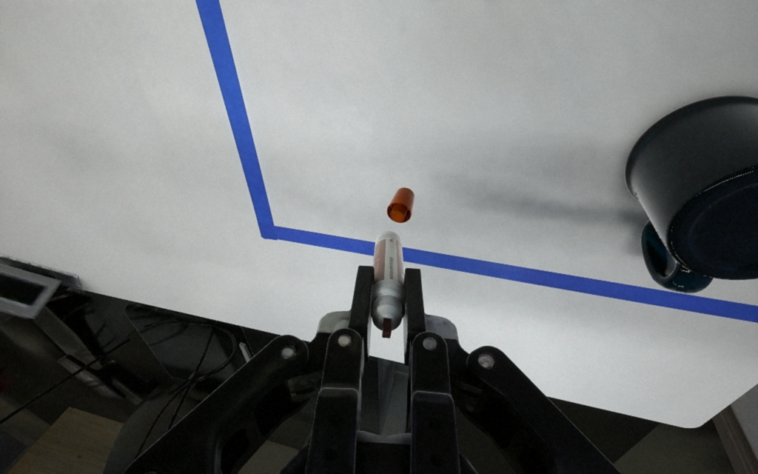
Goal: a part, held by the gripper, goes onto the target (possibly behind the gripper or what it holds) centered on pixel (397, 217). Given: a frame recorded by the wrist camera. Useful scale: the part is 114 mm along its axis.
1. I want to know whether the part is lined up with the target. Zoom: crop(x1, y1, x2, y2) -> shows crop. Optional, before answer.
crop(340, 180, 470, 310)
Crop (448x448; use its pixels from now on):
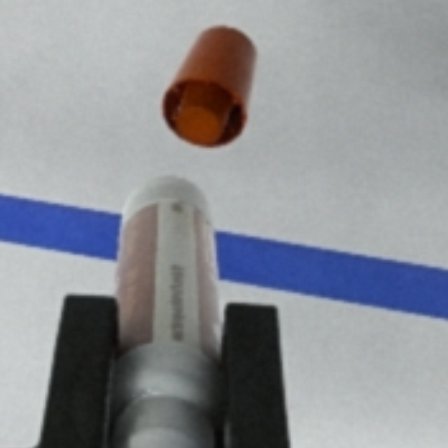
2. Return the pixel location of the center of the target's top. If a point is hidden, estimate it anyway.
(198, 128)
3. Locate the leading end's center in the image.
(167, 218)
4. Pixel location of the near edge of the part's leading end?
(180, 176)
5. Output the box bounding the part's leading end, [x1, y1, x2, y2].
[122, 175, 212, 261]
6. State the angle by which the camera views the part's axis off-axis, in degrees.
17 deg
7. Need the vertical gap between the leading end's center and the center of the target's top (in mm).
25.2 mm
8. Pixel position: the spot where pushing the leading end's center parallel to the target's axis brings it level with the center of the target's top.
(195, 141)
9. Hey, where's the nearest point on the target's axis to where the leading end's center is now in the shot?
(170, 205)
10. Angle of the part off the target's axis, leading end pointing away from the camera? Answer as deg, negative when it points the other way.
27
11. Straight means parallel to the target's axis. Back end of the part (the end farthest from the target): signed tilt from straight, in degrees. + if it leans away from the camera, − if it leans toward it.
-27°
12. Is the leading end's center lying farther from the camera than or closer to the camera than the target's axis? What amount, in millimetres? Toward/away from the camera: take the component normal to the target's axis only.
farther, 3.5 mm
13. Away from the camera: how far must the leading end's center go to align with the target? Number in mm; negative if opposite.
-3.5
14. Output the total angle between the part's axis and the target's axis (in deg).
27 deg
